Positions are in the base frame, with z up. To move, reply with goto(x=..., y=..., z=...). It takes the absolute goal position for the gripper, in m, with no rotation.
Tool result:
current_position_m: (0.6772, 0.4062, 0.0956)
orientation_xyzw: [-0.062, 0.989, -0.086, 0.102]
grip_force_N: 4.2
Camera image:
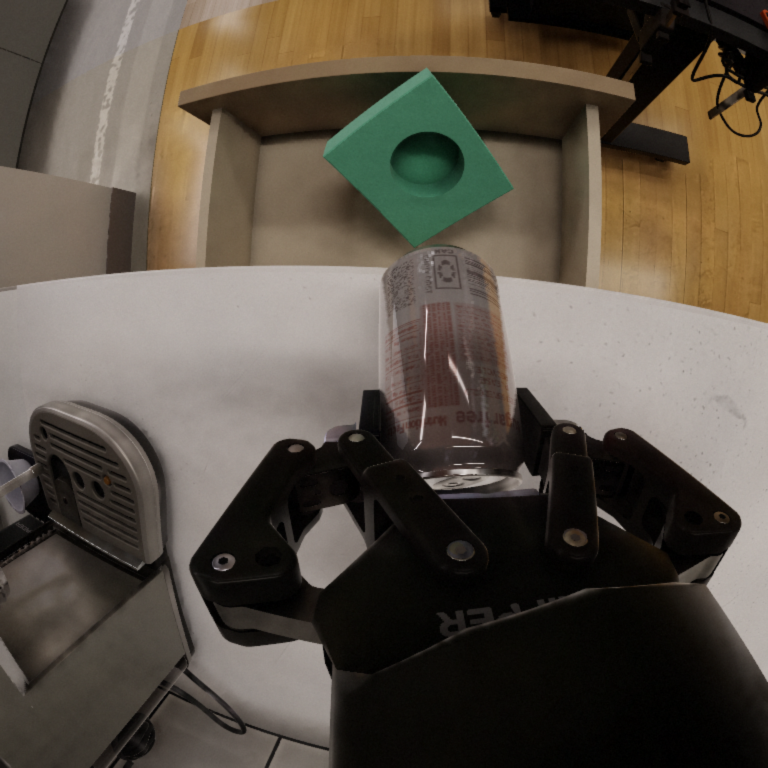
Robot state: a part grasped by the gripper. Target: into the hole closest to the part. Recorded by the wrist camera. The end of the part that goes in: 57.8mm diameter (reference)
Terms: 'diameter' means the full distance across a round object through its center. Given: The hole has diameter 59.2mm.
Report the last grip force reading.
4.2 N

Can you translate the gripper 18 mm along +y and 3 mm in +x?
goto(x=0.6802, y=0.4242, z=0.0956)
